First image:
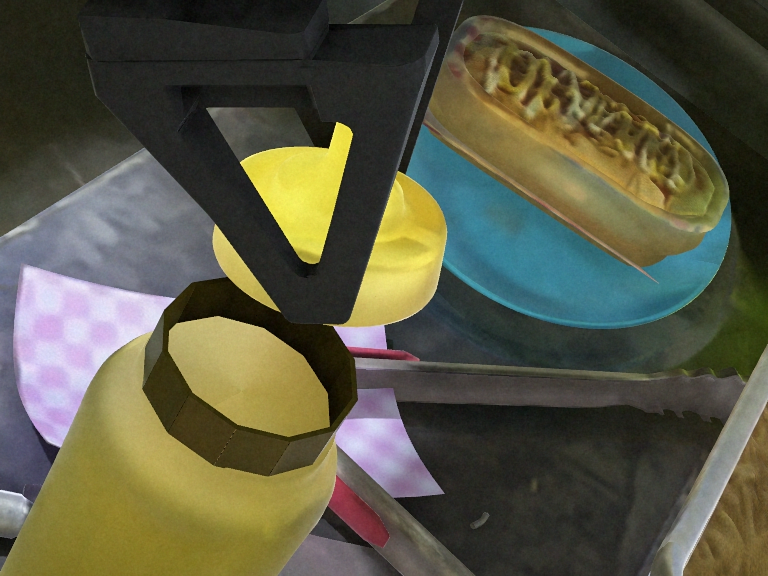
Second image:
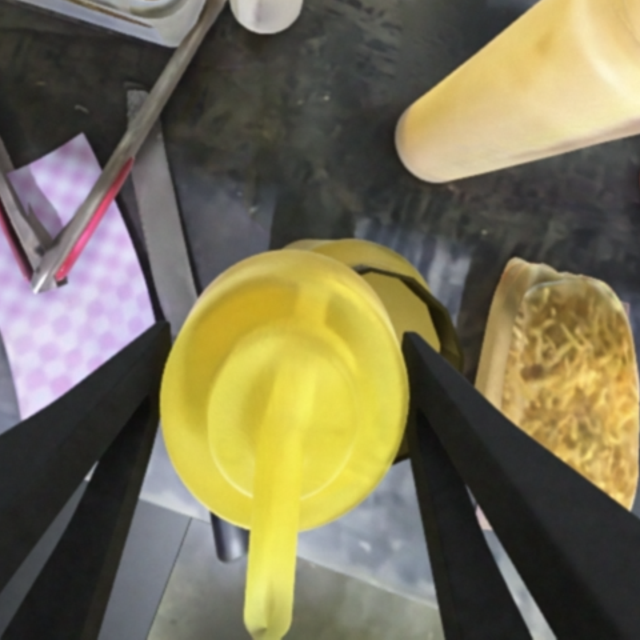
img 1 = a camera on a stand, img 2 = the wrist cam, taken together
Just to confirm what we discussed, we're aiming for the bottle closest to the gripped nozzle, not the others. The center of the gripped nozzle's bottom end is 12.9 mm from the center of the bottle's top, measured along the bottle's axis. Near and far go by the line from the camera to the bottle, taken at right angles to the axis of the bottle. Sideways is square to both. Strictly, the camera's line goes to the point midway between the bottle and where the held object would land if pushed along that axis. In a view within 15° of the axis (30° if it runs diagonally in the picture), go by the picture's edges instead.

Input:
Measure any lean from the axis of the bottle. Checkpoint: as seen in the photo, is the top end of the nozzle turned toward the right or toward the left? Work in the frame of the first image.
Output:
left
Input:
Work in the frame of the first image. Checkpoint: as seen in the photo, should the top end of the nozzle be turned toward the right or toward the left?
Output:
right
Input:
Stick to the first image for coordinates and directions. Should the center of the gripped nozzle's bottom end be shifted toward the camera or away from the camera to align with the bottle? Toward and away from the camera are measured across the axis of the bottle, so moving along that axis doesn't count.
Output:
Toward
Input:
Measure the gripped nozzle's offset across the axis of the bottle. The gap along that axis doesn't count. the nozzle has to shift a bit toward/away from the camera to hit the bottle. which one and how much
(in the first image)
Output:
toward, 27 mm
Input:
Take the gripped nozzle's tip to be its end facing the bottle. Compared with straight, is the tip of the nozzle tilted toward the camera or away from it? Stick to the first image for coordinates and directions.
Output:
The tip is tilted 4° toward the camera.
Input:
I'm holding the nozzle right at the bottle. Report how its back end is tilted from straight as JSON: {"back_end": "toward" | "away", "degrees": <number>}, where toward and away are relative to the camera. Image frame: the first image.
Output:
{"back_end": "away", "degrees": 4}
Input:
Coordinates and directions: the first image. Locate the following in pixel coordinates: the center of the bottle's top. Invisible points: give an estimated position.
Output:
[261, 355]
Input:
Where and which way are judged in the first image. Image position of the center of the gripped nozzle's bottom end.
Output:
[325, 260]
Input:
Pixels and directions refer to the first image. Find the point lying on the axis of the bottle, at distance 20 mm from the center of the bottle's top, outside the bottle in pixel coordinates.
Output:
[294, 299]
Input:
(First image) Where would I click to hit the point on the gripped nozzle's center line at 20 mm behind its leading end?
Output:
[339, 191]
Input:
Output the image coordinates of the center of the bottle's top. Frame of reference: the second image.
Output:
[378, 362]
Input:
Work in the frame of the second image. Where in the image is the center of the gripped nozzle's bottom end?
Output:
[286, 360]
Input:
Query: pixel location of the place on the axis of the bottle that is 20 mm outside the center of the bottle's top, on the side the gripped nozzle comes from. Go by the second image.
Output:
[401, 387]
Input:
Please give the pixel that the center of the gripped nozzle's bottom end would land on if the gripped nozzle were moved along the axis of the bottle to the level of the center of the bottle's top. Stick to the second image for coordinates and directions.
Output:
[284, 347]
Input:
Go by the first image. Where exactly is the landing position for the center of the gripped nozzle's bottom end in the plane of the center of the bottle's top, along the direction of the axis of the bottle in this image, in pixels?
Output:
[304, 294]
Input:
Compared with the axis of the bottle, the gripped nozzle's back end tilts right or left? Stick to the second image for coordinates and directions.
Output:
Left
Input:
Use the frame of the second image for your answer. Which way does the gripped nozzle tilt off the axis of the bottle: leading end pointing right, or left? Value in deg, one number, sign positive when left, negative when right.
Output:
-12
